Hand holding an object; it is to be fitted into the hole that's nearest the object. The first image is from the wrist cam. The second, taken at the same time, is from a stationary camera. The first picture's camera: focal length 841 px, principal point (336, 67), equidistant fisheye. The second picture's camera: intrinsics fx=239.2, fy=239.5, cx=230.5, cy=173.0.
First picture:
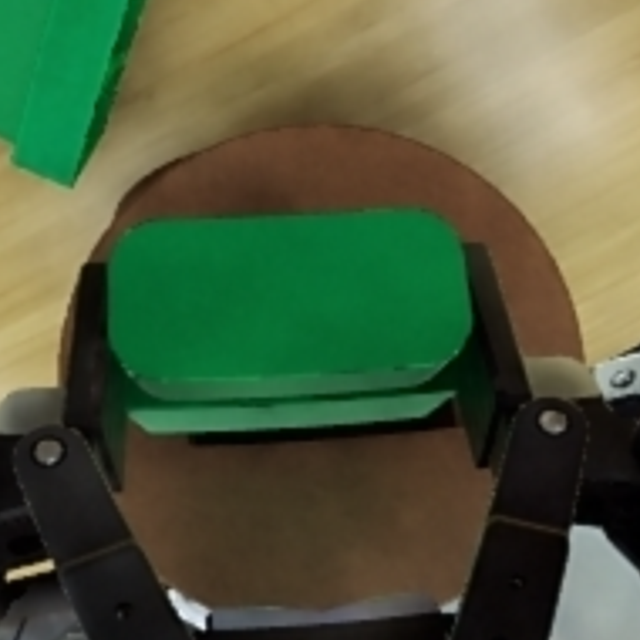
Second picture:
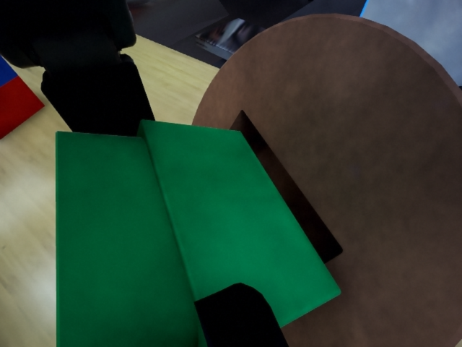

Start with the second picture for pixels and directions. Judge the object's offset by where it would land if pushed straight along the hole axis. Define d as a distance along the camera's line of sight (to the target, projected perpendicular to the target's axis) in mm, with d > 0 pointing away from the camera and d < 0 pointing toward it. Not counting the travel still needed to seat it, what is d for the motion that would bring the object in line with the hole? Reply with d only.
3.6
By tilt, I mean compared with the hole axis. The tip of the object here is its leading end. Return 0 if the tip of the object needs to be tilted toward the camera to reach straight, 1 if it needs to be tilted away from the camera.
1
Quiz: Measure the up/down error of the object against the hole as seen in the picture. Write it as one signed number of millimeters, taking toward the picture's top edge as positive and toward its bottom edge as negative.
-9.2 mm
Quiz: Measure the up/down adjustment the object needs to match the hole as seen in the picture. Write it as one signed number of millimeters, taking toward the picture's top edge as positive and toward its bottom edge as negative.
+9.2 mm
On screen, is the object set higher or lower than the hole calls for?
lower
